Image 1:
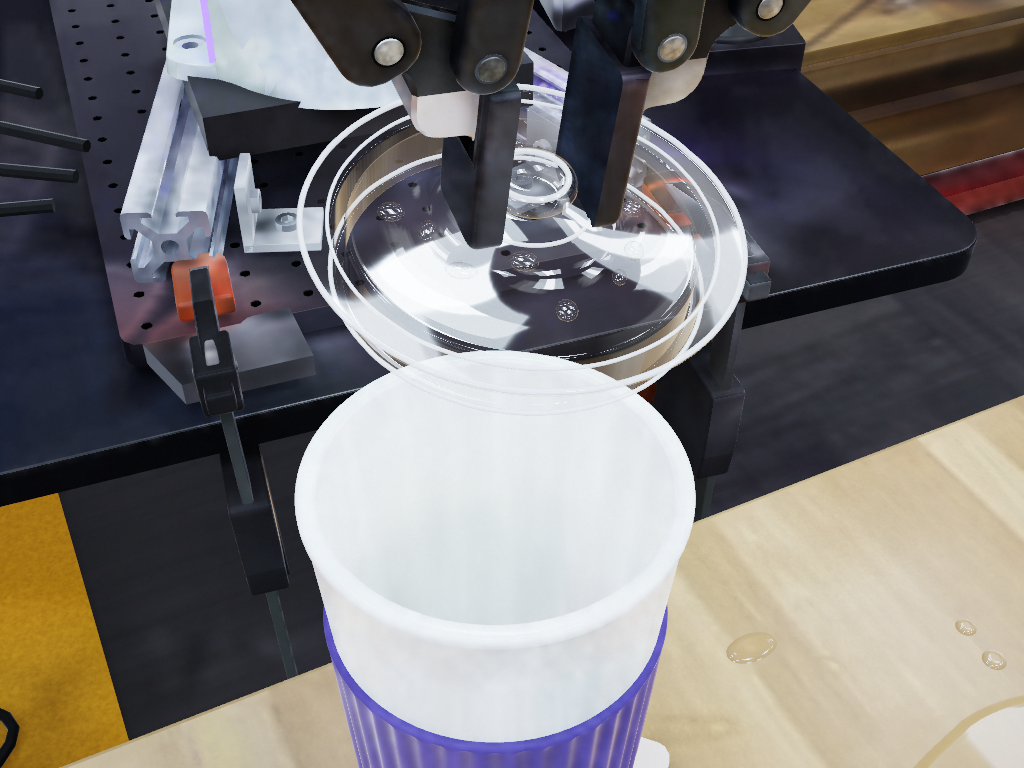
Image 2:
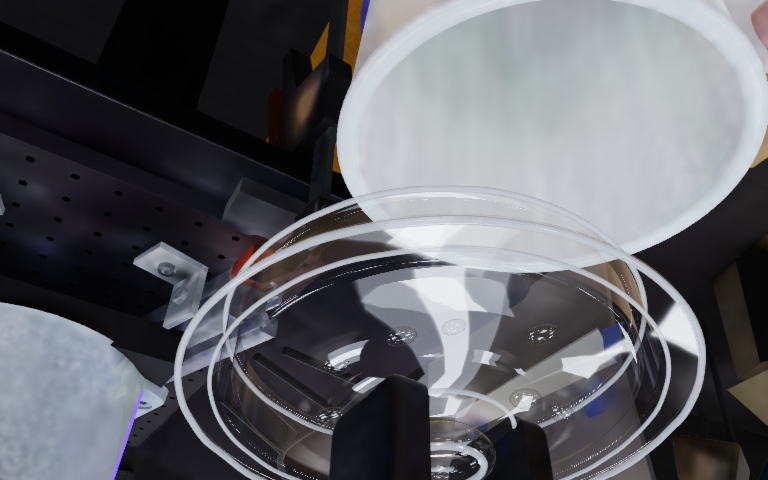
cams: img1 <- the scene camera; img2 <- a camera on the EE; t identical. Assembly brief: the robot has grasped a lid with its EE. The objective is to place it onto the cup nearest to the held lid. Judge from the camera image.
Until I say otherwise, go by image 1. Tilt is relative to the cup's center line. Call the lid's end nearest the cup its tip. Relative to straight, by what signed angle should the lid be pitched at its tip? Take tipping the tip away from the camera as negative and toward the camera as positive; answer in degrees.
+8°

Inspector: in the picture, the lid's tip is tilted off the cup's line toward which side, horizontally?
Left

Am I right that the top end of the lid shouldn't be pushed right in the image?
Yes

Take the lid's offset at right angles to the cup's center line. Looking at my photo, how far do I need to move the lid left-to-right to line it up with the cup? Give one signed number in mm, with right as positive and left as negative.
-5 mm

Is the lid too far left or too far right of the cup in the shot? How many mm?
Right, 5 mm

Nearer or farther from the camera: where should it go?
nearer

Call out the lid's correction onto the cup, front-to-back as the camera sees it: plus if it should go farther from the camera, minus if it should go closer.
-25 mm

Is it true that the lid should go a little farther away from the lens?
No
